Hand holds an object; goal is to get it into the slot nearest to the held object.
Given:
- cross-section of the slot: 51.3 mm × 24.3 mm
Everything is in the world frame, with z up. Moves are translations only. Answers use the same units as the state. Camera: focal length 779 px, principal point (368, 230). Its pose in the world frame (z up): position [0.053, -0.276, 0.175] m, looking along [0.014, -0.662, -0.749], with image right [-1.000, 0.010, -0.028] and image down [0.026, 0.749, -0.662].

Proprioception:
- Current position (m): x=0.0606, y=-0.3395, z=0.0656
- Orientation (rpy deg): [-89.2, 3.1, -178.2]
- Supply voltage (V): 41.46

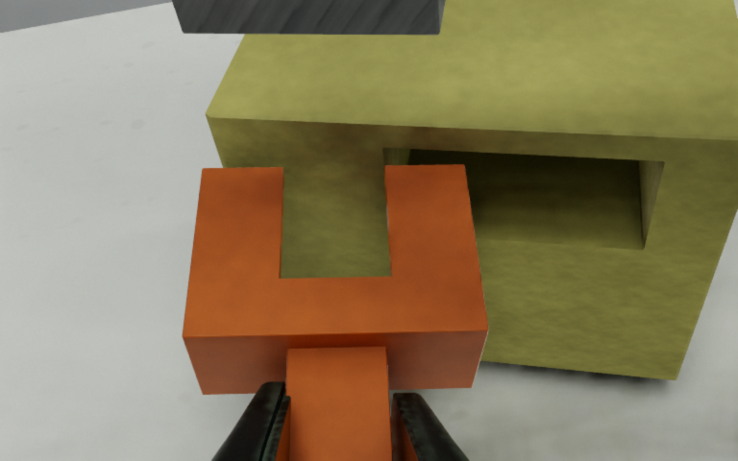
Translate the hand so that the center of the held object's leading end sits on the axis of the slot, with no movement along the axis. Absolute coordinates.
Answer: x=0.0268, y=-0.3328, z=0.0635
